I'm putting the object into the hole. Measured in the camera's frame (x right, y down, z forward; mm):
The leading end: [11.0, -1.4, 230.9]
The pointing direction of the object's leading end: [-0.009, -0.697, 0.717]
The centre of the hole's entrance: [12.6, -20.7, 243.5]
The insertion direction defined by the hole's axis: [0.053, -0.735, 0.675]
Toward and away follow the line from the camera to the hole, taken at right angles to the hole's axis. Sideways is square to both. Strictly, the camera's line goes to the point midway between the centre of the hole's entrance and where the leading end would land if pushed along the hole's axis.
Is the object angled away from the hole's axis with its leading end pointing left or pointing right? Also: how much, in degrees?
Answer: 4 degrees left
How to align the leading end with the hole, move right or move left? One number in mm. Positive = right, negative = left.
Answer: 0
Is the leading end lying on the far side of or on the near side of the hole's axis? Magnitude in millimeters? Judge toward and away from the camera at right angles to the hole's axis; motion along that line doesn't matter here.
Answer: 4 mm to the far side
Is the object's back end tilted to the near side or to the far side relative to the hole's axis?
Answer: near side
